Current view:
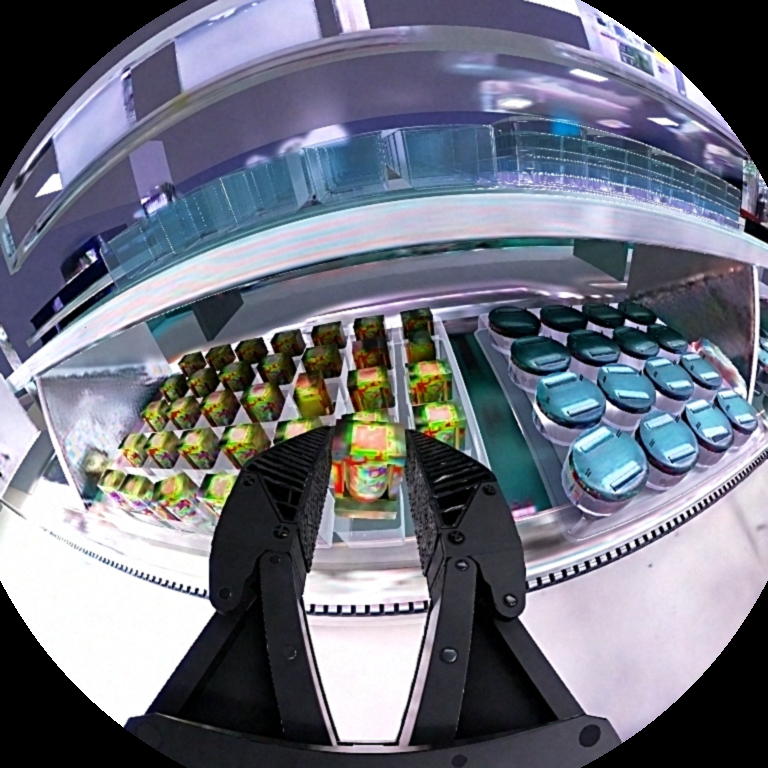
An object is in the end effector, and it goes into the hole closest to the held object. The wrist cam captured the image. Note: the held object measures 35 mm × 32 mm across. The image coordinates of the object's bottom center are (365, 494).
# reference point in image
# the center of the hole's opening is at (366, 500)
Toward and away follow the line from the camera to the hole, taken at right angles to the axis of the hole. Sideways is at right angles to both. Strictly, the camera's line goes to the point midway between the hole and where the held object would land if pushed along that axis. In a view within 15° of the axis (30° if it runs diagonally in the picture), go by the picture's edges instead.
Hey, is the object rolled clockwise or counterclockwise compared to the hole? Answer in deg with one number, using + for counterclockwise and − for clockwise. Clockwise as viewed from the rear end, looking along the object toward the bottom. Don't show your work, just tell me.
-0.1
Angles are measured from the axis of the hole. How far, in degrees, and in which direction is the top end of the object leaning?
13.0° to the right
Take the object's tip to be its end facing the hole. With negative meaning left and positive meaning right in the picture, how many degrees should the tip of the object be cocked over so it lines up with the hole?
13.0°
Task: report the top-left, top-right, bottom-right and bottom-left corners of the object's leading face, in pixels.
(345, 471), (387, 474), (388, 519), (340, 517)
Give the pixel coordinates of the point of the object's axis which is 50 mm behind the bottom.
(369, 439)
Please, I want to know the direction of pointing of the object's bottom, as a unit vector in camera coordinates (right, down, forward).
[-0.08, 0.78, 0.62]
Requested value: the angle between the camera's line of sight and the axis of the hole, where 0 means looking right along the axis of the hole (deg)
31.3 deg
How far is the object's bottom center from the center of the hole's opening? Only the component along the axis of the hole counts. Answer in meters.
0.005 m
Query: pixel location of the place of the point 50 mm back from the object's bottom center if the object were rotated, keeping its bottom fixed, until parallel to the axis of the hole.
(342, 440)
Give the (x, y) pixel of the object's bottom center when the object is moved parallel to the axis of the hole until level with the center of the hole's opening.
(367, 499)
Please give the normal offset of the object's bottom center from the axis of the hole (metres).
0.001 m
